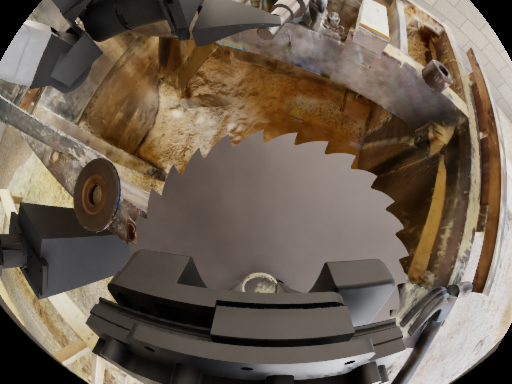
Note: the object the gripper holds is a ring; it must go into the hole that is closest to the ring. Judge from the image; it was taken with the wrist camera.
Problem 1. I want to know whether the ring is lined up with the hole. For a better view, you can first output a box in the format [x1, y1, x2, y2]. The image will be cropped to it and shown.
[210, 220, 310, 320]
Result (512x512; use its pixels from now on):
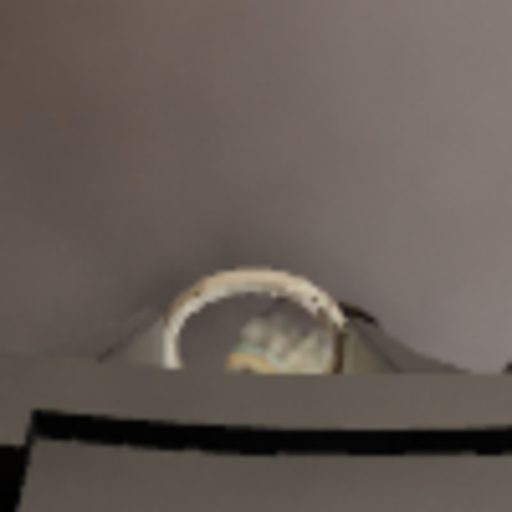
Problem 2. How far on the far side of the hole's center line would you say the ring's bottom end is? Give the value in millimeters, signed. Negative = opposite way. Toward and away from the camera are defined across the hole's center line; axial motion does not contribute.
-12.8
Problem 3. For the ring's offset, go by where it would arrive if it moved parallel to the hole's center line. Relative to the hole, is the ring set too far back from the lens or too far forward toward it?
Too far forward toward the lens, 12.8 mm.
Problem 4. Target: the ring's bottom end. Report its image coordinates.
(254, 343)
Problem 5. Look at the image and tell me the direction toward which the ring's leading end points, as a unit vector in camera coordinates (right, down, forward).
[0.05, -0.20, 0.98]
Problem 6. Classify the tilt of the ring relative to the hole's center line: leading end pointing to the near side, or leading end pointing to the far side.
near side
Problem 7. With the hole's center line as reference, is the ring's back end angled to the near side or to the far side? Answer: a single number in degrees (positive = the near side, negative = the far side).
-19
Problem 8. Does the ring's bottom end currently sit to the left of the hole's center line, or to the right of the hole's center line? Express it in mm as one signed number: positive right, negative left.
-9.4
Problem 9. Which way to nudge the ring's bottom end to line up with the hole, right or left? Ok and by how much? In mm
right, 9.4 mm
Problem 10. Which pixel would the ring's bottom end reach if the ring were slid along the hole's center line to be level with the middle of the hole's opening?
(255, 313)
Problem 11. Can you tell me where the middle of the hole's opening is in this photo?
(312, 375)
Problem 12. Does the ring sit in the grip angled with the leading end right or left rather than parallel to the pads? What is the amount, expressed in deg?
Unclear from this view: probably between 35° left and 22° right. I'd look again from closer, or from another side.
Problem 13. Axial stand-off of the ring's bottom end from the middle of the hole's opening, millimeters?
Hard to tell from this far: roughly 7 to 27 mm. A closer look would help.
